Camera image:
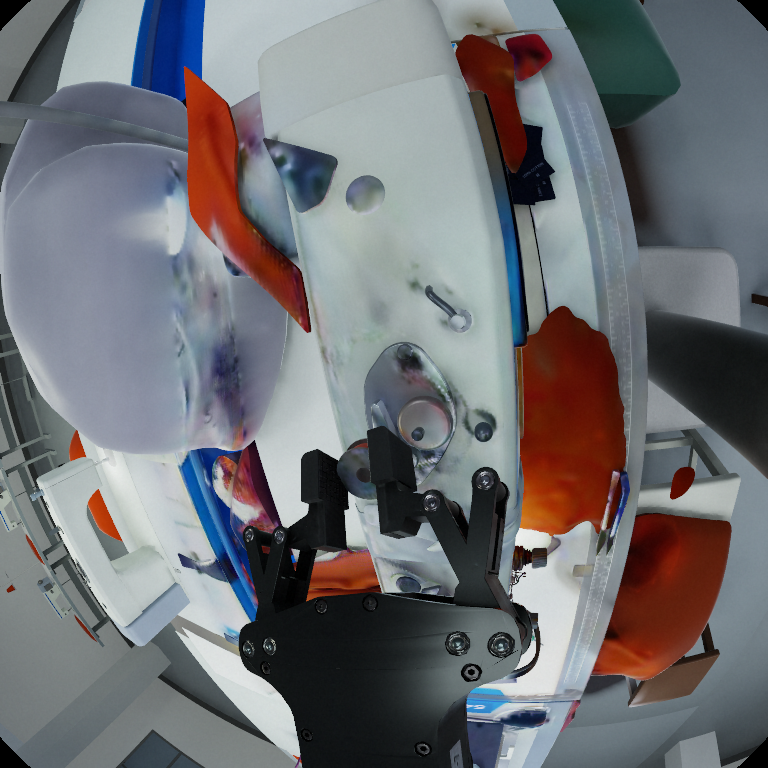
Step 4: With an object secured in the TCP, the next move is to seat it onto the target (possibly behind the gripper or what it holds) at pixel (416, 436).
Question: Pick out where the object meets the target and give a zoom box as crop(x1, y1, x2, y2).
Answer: crop(330, 380, 470, 520)
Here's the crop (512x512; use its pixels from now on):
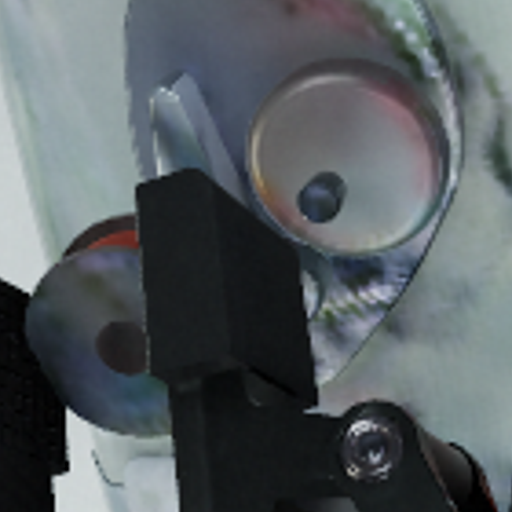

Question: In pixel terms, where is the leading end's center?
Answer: [153, 306]

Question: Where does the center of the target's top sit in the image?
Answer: [317, 205]

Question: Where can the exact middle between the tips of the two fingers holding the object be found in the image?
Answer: [92, 267]

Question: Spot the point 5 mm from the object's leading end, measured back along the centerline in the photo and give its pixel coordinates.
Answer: [139, 330]

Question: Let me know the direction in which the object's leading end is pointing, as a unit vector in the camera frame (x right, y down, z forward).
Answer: [0.25, -0.28, 0.93]

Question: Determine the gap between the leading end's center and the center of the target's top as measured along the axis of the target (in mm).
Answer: 34.9 mm

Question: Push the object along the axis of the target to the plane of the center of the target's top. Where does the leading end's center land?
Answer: [252, 180]

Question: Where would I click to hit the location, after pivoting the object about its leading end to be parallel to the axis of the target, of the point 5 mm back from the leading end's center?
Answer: [136, 328]

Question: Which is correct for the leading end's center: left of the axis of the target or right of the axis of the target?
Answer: left

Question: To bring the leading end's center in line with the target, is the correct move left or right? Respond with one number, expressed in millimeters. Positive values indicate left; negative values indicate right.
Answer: -8.4

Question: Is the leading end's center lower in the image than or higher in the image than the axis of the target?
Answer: higher

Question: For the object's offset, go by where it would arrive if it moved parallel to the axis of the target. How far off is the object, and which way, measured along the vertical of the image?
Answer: 2.2 mm toward the top

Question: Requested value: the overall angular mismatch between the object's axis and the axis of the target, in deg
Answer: 5 degrees

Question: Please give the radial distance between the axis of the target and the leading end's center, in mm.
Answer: 8.7 mm
